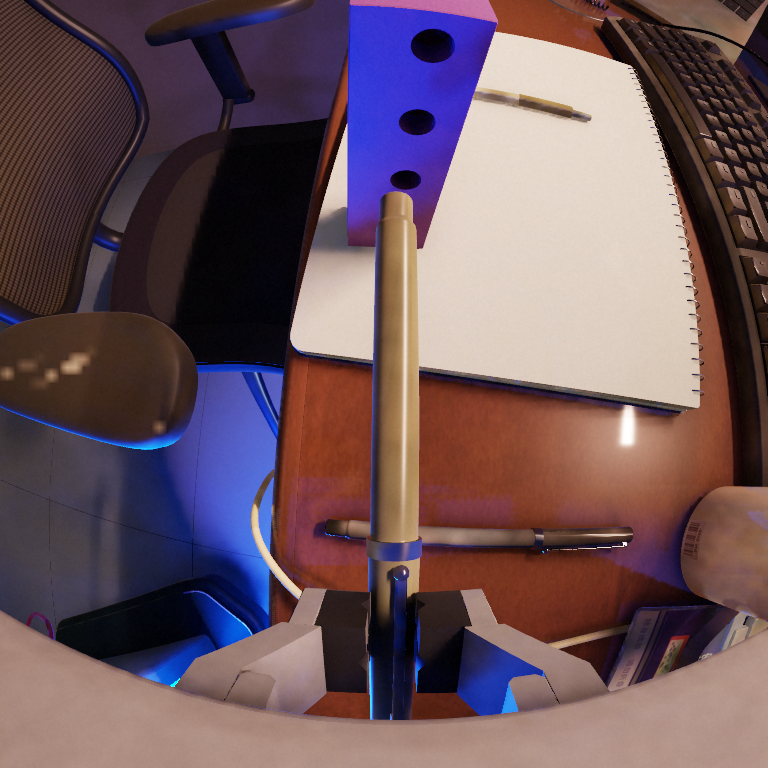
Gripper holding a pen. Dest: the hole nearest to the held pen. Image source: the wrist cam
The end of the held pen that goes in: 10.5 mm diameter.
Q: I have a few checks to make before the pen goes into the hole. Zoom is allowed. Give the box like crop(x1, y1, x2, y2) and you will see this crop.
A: crop(280, 80, 540, 340)
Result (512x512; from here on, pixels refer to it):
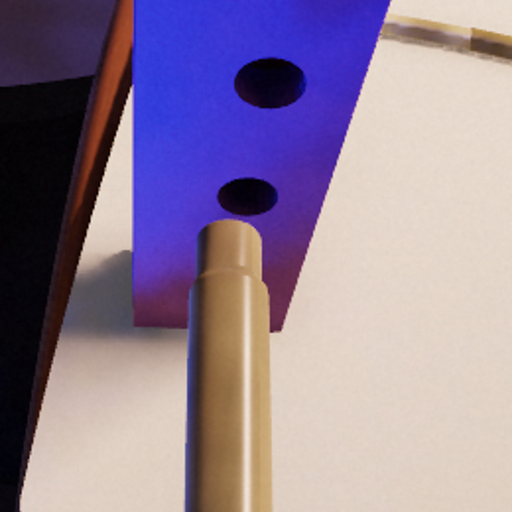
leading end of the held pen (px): [228, 237]
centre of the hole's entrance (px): [270, 84]
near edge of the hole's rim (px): [270, 57]
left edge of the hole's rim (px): [233, 84]
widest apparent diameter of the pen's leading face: 65 px
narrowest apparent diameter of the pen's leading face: 39 px
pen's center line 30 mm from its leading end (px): [228, 428]
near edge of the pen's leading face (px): [227, 217]
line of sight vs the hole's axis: 41°
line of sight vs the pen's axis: 52°
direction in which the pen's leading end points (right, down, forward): [0.01, -0.98, 0.20]
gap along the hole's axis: 0.0334 m
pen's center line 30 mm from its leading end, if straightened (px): [229, 429]
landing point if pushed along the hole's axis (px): [226, 84]
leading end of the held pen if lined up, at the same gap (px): [278, 236]
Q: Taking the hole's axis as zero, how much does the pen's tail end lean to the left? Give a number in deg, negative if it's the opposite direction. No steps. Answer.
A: 0
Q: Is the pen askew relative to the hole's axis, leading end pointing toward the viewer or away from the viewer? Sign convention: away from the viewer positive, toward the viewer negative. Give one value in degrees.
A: 0
